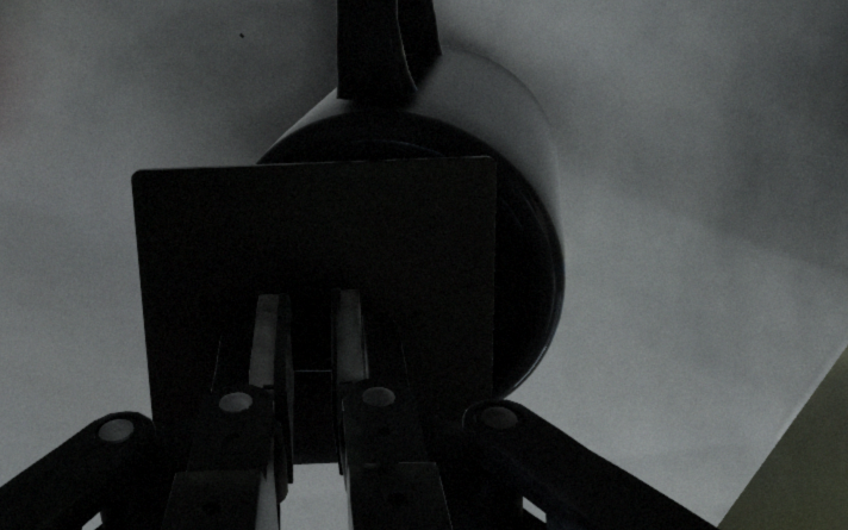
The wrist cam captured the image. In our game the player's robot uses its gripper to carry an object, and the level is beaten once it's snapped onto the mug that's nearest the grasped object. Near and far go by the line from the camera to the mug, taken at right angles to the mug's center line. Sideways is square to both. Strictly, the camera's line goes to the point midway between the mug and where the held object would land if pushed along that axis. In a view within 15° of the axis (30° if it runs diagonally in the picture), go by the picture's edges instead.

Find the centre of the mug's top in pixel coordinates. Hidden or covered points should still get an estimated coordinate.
(382, 284)

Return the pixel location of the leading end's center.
(319, 330)

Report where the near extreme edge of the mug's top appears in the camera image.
(455, 135)

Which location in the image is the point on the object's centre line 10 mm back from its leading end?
(320, 348)

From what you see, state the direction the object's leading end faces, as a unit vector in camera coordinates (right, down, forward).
[-0.02, -0.25, 0.97]

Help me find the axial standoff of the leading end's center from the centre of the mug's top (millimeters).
16.1

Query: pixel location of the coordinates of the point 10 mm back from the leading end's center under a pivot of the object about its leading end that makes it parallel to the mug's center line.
(308, 351)

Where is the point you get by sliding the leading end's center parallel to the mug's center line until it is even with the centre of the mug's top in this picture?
(335, 299)

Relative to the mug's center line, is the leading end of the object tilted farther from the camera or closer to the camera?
farther

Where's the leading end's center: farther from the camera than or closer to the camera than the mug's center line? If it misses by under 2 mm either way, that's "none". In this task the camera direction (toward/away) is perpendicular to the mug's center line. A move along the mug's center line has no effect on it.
farther

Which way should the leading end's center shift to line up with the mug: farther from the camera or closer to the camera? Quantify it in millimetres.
9.2 mm closer

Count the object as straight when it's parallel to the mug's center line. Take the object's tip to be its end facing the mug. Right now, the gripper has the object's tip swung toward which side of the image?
Left

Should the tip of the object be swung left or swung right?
It should be swung right.
